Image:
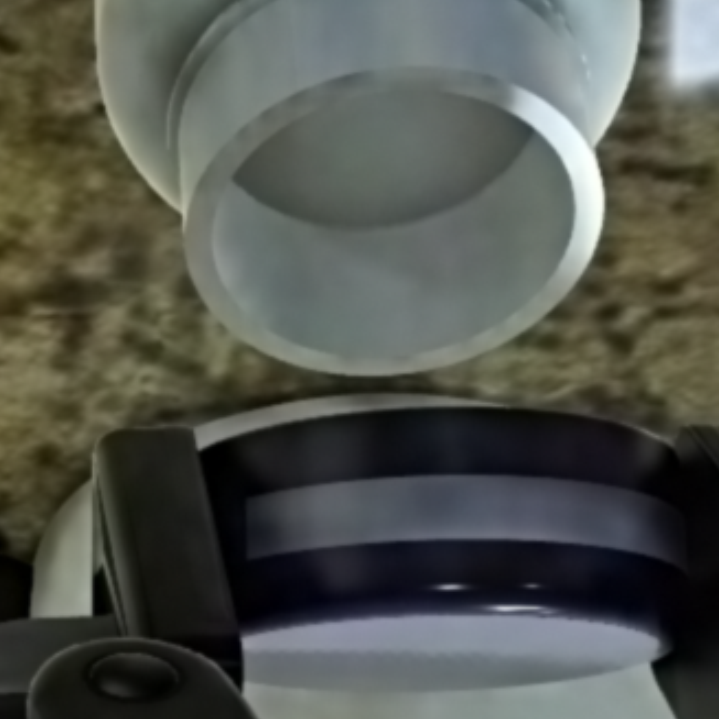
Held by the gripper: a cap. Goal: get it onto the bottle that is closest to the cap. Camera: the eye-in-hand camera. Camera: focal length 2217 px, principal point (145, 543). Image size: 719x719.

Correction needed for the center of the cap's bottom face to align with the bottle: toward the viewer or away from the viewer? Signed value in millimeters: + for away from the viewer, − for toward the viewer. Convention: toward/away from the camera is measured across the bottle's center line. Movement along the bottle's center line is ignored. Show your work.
Leading end at (421, 473), bottle at (393, 232)
Gap along the axis ≈ 25.5 mm
Pushed straight on, it lands at (390, 249)
Its miss has a component of 16.4 px away from the viewer
Scale that way ≈ 8.43 px/mm
Offset = 16.4 / 8.43 = 1.9 mm
=> -1.9
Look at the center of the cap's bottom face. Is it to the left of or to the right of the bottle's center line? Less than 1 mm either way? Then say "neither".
neither
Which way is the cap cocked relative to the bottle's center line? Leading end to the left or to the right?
right
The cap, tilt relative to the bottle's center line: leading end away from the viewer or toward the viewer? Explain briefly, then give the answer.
If it were straight, the cap would be seen about 50° from end-on
It's seen about 76° from end-on
Its back end leans 76 - 50 = 26° away from the viewer, so its leading end points toward the viewer
=> toward
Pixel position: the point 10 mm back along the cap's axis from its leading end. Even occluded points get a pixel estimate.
(426, 597)
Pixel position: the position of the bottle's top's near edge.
(370, 68)
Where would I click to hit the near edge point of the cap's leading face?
(397, 405)
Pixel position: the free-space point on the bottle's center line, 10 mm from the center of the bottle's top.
(404, 315)
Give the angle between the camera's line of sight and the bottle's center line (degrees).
44°
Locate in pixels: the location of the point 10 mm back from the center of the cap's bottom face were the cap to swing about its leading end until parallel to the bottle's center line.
(435, 572)
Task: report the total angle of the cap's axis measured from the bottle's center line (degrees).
26°
